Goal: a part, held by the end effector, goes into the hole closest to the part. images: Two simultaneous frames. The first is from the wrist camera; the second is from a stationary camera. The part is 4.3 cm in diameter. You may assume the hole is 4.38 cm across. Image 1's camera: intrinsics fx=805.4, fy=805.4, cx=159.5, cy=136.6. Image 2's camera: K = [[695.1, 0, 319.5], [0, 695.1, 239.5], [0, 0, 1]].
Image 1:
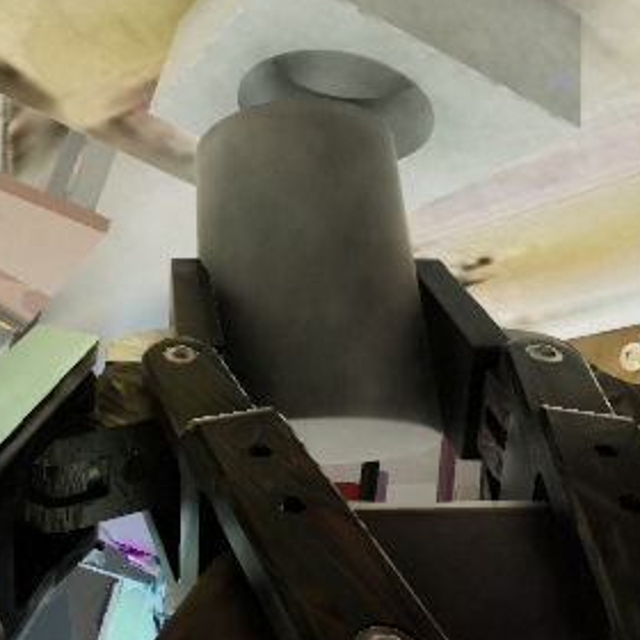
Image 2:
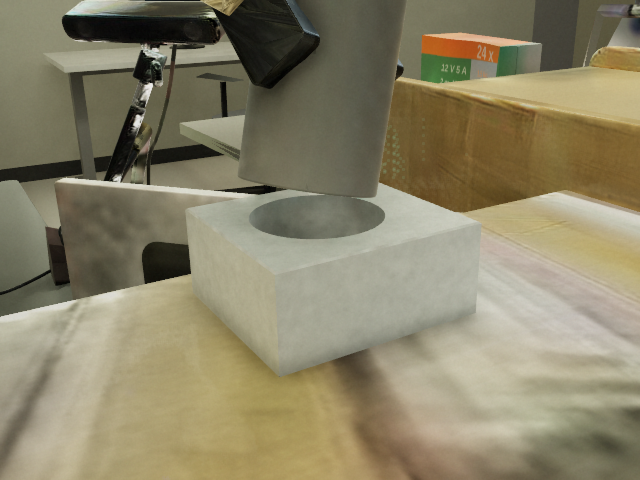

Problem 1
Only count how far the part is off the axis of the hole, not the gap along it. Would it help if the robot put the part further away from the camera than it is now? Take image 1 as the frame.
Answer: No
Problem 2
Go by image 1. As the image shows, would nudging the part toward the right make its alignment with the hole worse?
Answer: No
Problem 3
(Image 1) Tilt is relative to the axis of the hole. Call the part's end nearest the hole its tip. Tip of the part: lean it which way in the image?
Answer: Right
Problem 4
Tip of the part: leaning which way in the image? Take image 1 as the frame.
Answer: Left
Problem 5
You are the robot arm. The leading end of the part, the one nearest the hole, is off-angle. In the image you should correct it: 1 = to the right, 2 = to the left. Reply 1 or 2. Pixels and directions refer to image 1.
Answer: 1
